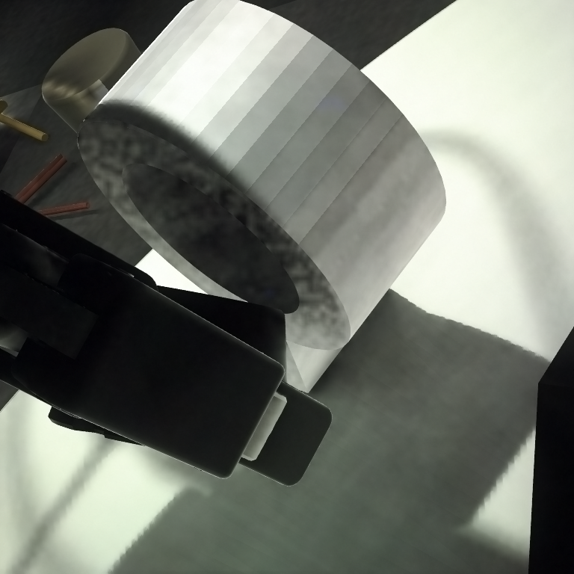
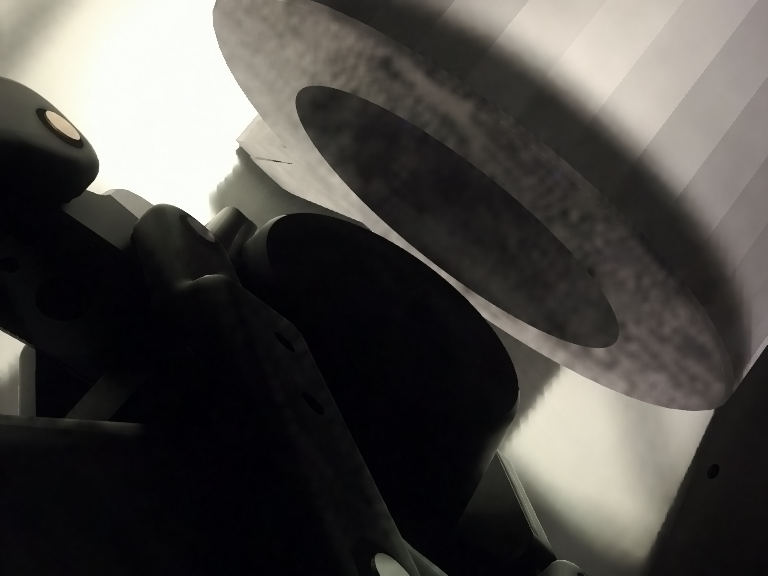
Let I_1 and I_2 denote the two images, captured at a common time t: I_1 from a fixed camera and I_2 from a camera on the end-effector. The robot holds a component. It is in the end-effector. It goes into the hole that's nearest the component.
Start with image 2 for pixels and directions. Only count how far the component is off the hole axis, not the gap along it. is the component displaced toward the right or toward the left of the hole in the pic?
toward the right

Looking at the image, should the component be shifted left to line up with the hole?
Yes

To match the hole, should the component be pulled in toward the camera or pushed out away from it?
Pulled in

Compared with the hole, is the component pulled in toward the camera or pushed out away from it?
Pushed out

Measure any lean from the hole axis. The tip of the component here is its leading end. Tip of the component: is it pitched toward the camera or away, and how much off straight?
Toward, 31°

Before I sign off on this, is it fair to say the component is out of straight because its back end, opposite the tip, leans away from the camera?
Yes

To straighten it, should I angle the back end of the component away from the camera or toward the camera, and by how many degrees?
Toward the camera, 31 degrees
